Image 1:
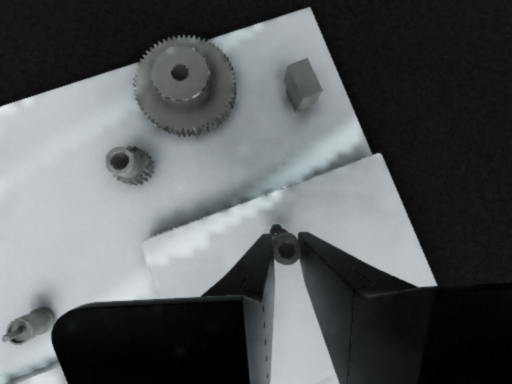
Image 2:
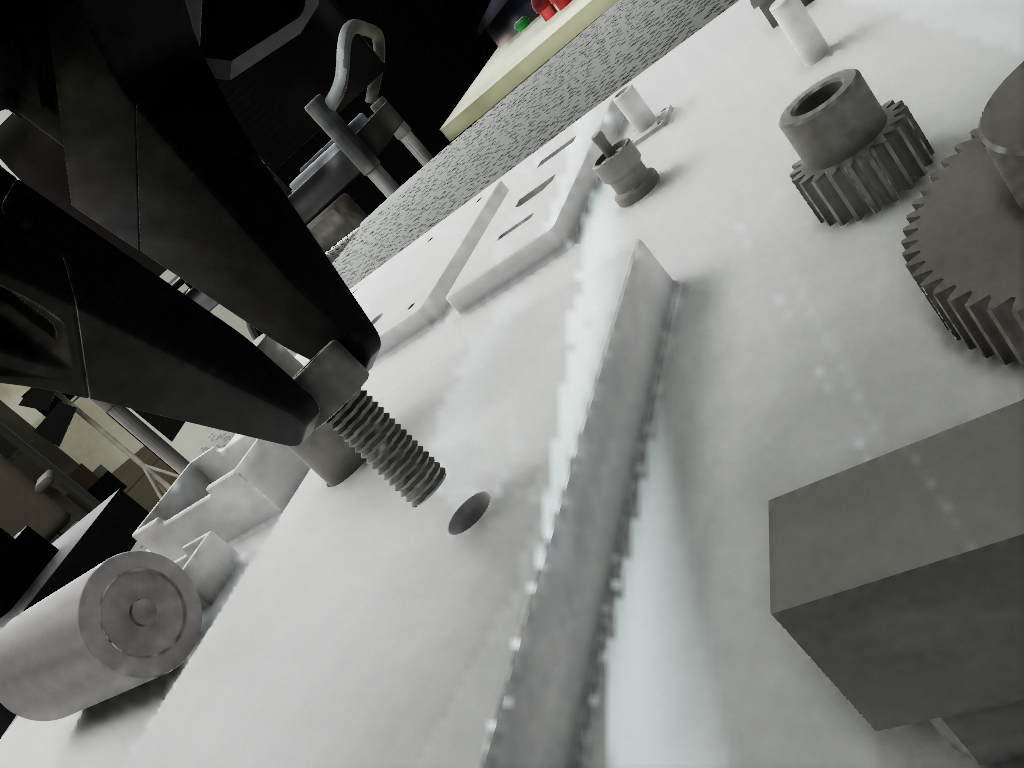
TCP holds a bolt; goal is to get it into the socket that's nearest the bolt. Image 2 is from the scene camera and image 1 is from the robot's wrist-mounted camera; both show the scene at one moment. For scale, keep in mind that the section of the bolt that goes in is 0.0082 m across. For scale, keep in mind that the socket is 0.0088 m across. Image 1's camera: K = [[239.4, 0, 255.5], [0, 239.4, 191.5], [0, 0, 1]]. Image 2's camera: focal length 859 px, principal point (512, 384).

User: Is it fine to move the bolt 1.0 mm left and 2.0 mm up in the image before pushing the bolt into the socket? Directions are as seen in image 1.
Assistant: Not yet. Swing the bolt's tail end 3.4° right and 7.1° up in the image, pivoting on its leading end. Then make that move, and guide it straight in.
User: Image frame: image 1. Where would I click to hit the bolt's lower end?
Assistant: (281, 236)
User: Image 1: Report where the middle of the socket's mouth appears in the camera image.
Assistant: (277, 231)
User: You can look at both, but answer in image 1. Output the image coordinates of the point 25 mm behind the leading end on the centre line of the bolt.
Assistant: (286, 248)
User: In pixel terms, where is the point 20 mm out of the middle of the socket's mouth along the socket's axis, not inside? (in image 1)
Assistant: (283, 234)
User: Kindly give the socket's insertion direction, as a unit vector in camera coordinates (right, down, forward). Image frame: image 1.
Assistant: [-0.03, 0.09, 1.00]
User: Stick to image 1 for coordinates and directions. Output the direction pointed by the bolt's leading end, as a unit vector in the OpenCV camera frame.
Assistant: [0.03, -0.03, 1.00]
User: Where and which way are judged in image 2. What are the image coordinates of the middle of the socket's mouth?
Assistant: (468, 512)
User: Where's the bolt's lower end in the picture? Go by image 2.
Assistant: (430, 489)
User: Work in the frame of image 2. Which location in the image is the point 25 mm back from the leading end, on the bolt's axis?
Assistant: (320, 381)
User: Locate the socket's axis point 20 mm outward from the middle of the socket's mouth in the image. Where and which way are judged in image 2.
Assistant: (385, 430)
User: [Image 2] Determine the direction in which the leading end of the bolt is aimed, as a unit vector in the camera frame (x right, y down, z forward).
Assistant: [0.68, 0.71, 0.20]
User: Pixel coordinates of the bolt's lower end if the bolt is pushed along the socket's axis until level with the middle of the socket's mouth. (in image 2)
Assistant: (459, 517)
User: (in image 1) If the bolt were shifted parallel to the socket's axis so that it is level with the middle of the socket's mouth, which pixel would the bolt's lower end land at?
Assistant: (279, 235)
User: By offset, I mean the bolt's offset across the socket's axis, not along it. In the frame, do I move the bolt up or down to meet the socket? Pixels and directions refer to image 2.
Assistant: up
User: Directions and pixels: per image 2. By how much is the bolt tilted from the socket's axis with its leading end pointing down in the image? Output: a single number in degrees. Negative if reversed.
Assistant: 0.2
